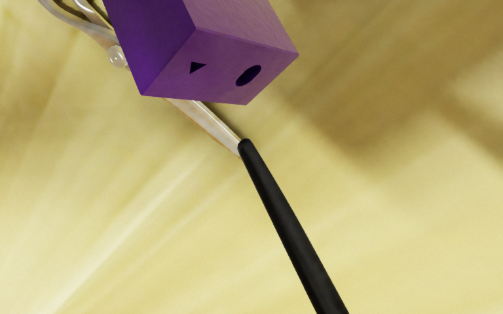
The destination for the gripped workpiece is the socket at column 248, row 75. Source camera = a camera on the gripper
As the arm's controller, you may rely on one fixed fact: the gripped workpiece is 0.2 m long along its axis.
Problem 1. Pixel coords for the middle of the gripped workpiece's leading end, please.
(241, 140)

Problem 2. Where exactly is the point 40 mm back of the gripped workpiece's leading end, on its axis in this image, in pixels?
(328, 304)

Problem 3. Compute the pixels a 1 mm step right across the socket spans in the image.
4.4

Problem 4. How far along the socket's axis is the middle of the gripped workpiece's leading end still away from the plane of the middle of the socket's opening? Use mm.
11.1 mm

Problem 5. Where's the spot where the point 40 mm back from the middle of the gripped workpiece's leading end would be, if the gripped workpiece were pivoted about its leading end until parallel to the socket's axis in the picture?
(321, 307)

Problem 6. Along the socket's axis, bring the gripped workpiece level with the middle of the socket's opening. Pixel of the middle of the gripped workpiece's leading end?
(223, 101)

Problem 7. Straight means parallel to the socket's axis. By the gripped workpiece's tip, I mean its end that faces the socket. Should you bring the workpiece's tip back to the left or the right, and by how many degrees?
The right, 2°

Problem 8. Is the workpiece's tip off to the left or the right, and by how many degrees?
The left, 2°

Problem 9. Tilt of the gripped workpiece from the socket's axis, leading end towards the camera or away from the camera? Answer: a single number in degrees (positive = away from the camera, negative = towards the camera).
3

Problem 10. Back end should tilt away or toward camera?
away

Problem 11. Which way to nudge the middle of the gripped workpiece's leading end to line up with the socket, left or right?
right

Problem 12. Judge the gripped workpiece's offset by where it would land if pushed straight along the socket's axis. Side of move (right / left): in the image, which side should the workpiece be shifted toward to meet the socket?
Right

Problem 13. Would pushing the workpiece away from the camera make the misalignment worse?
Yes

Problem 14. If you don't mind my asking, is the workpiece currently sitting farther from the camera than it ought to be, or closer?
farther
